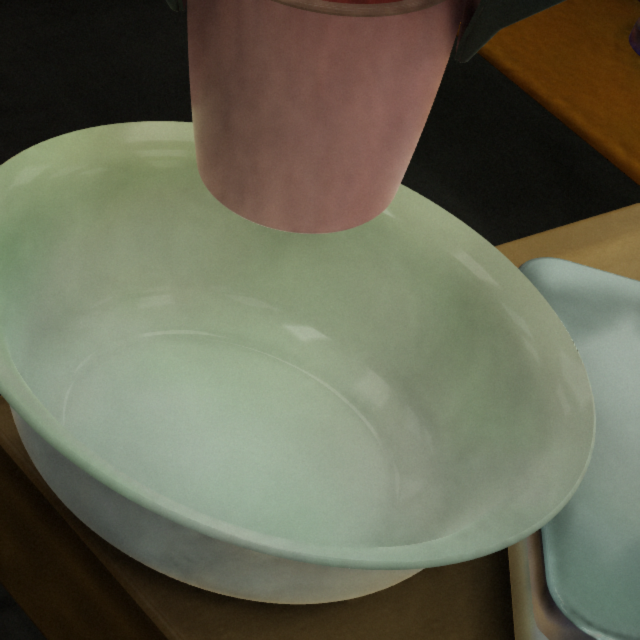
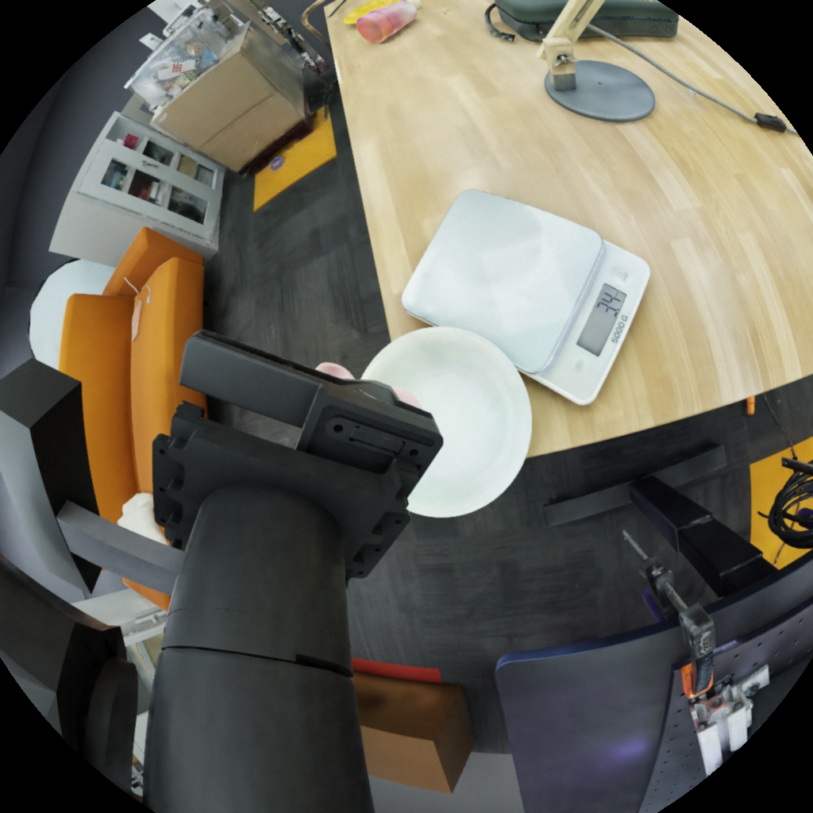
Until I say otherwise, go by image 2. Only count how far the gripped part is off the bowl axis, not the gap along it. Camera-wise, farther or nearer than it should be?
Farther

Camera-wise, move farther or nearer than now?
Nearer

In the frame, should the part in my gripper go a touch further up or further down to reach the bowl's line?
down

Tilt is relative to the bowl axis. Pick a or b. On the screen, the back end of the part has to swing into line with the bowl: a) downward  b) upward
b

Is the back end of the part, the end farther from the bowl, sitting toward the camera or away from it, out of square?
Away from it

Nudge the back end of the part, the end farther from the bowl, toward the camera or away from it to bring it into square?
Toward the camera

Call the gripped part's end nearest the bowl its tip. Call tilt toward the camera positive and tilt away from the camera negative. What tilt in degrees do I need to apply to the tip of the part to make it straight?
-2°
